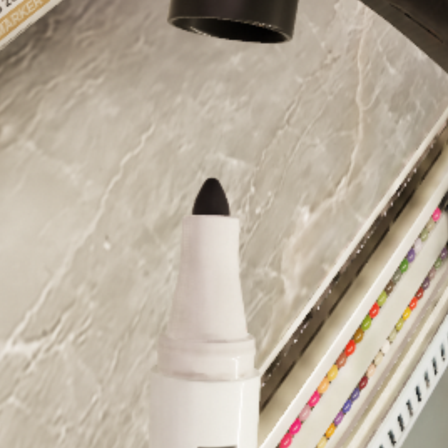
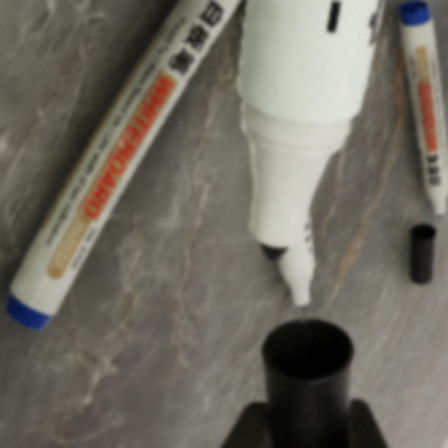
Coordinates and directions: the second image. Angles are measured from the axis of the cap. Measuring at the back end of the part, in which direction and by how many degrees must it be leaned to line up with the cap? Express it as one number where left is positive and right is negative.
+10°
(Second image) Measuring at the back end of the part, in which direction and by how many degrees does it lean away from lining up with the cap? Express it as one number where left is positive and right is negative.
-10°
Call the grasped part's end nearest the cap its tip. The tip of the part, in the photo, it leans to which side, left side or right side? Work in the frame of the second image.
left
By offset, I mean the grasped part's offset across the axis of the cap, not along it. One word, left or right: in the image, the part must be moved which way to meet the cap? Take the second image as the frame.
right
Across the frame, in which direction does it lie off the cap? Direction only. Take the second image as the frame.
left
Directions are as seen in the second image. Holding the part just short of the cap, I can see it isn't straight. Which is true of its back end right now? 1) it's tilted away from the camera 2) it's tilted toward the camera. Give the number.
2
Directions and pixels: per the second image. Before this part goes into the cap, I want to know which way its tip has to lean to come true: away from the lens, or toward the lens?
Toward the lens
